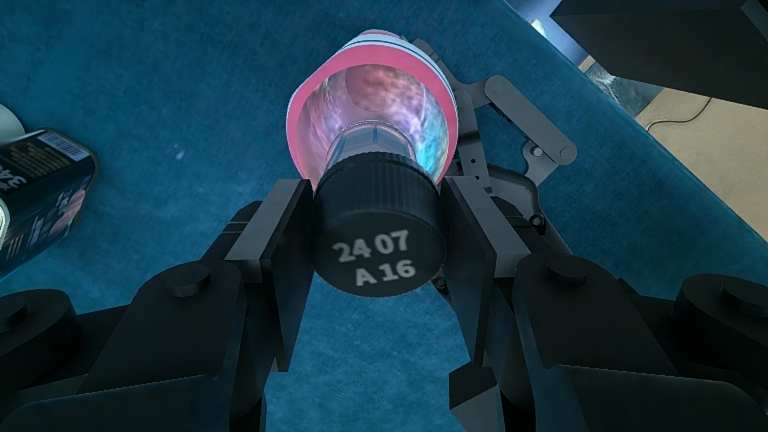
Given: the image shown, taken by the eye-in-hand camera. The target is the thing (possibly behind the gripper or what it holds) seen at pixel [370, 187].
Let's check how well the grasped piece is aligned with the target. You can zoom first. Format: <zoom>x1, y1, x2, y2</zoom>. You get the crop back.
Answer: <zoom>250, 100, 440, 290</zoom>
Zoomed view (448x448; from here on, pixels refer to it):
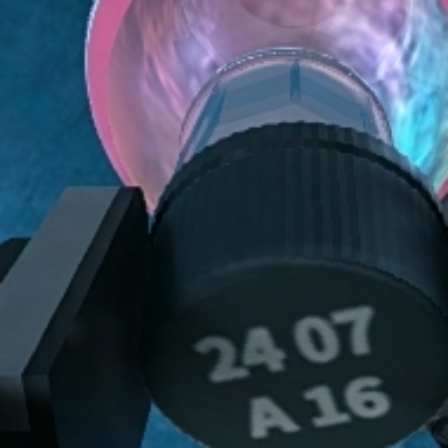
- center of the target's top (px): (284, 205)
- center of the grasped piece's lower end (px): (299, 243)
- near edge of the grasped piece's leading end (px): (301, 119)
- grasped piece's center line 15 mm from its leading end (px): (301, 348)
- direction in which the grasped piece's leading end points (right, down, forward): [-0.03, -0.68, 0.73]
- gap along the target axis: 6 mm
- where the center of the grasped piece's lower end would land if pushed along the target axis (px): (299, 222)

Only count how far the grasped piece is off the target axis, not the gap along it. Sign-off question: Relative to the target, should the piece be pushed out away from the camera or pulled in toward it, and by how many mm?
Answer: In toward the camera, 2 mm

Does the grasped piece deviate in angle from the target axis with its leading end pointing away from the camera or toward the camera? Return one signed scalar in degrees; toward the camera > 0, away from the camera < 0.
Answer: 17

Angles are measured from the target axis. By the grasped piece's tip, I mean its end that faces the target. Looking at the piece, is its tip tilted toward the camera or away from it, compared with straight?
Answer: toward
